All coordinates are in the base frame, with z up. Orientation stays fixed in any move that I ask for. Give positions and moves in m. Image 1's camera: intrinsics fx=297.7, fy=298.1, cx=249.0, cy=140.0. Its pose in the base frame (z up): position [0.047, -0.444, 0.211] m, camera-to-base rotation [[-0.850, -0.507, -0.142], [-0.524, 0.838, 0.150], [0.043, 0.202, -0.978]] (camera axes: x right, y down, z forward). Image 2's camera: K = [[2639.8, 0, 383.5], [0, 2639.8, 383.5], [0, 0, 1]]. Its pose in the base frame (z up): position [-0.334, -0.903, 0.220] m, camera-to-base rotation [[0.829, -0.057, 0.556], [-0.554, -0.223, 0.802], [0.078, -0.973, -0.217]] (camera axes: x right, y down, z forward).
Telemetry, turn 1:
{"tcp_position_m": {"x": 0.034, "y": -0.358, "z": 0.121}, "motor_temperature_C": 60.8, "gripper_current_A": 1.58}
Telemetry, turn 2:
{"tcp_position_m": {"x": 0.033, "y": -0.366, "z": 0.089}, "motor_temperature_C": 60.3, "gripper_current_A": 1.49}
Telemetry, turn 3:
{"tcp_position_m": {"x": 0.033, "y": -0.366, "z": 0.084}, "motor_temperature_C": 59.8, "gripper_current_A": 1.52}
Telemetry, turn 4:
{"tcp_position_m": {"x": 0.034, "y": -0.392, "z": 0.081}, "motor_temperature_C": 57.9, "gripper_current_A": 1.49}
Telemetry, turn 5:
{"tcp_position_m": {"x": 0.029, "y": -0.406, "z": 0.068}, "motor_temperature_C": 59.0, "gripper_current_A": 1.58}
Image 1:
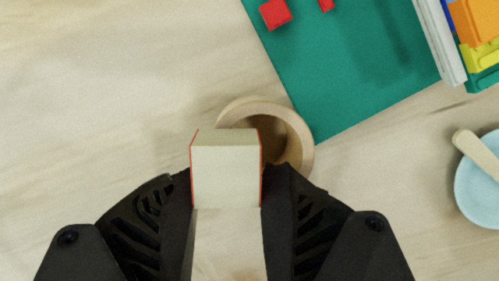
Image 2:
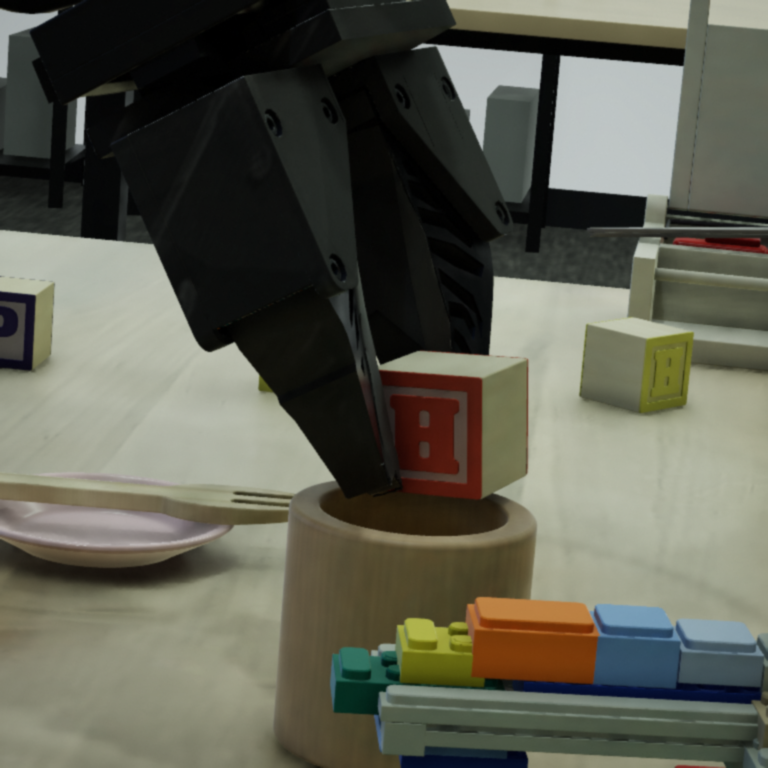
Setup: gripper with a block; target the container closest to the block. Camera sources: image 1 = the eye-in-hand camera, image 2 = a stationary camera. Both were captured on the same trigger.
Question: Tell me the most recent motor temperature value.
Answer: 59.0 C
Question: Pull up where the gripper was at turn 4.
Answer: {"x": 0.034, "y": -0.392, "z": 0.081}
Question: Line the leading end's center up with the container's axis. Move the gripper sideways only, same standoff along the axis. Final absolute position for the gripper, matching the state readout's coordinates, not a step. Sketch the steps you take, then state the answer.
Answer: Now at {"x": 0.029, "y": -0.406, "z": 0.068}
Move by {"x": -0.015, "y": -0.008, "z": 0.000}
x: 0.029 - 0.015 = 0.014
y: -0.406 - 0.008 = -0.414
z: 0.068 + 0.000 = 0.068
=> {"x": 0.014, "y": -0.414, "z": 0.068}
